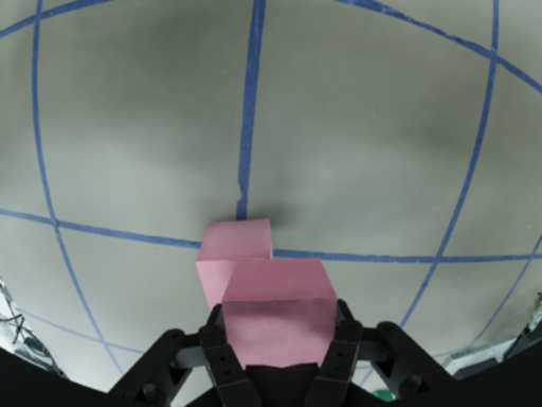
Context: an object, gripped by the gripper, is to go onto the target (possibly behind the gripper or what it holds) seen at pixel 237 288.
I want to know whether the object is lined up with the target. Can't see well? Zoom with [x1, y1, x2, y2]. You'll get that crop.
[140, 157, 390, 407]
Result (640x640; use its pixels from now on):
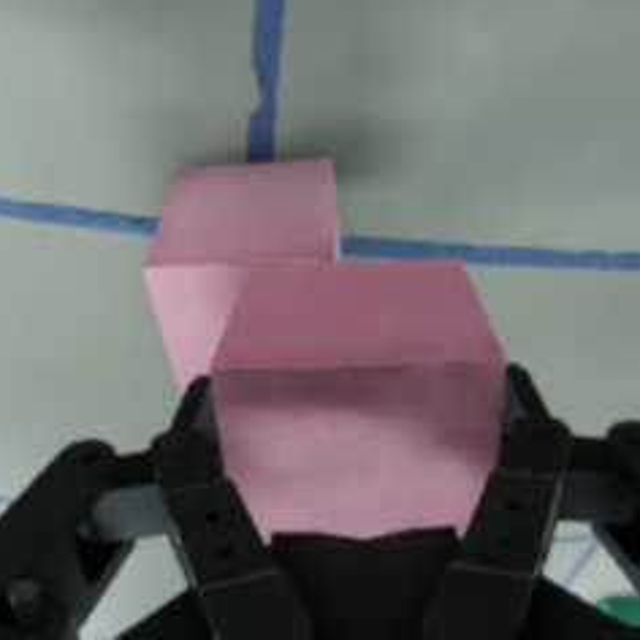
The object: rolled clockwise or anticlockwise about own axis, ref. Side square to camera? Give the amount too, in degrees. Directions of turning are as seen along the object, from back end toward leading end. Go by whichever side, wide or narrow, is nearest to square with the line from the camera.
0.1° clockwise
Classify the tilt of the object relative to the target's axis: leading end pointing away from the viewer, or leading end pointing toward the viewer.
away
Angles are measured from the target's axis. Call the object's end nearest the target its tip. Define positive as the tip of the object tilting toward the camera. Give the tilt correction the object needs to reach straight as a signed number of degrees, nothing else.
16.3
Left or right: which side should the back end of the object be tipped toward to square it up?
Right
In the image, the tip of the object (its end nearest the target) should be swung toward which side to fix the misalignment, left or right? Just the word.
left
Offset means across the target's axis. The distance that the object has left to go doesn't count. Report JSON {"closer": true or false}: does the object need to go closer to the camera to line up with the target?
{"closer": false}
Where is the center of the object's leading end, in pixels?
(357, 352)
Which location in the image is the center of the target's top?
(249, 336)
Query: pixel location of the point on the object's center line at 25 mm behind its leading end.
(358, 398)
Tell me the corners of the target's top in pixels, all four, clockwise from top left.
(139, 266), (334, 257), (348, 393), (181, 398)
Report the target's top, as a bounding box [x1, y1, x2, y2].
[139, 257, 348, 398]
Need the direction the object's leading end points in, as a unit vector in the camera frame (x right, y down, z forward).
[0.01, -0.15, 0.99]
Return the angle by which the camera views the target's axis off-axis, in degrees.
44.0
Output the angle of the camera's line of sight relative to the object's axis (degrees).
28.6
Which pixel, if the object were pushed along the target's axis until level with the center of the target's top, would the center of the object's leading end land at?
(355, 313)
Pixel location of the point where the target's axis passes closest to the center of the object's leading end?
(244, 375)
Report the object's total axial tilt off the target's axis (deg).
16.4
